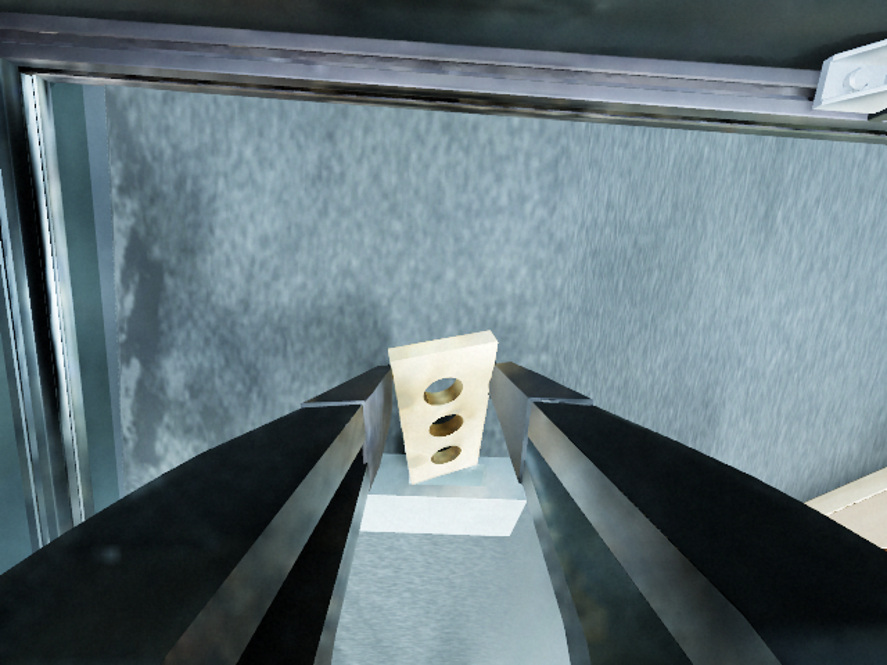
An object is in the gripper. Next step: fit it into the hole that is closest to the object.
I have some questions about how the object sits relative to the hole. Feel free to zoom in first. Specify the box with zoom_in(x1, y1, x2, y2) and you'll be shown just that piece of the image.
zoom_in(340, 300, 570, 530)
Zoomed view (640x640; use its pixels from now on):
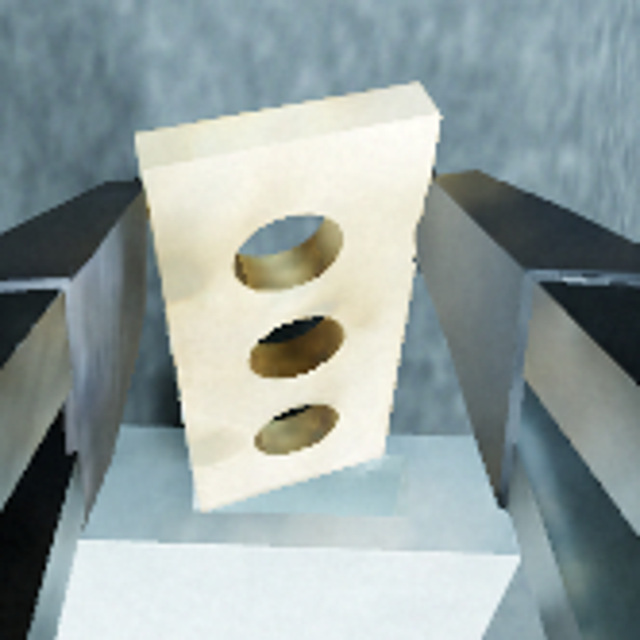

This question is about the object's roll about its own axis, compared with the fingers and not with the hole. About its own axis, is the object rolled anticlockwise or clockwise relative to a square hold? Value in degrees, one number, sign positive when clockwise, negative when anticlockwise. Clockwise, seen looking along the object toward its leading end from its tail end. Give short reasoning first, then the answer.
Across its leading end, its midline runs from [197, 494] to [376, 440]
Square in the fingers, that would run from [195, 467] to [382, 466]
So it's rolled about 17° anticlockwise
Final answer: -17

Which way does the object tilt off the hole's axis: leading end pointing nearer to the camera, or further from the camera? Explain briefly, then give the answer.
If it were straight, the object would be seen about 24° from end-on
It's seen about 26° from end-on
Its tail end leans 26 - 24 = 2° further from the camera, so its leading end points nearer to the camera
Final answer: nearer

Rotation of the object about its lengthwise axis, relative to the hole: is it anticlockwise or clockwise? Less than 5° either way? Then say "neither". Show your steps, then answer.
Across its leading end, its midline runs from [197, 494] to [376, 440]
Matched to the hole, that would run from [195, 464] to [382, 470]
So it's rolled about 19° anticlockwise
Final answer: anticlockwise

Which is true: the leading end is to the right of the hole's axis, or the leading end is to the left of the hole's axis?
left
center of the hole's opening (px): [301, 481]
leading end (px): [288, 467]
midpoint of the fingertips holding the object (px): [287, 193]
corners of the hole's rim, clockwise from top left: [199, 448], [406, 455], [410, 517], [192, 509]
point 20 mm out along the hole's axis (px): [304, 420]
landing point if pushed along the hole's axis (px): [288, 481]
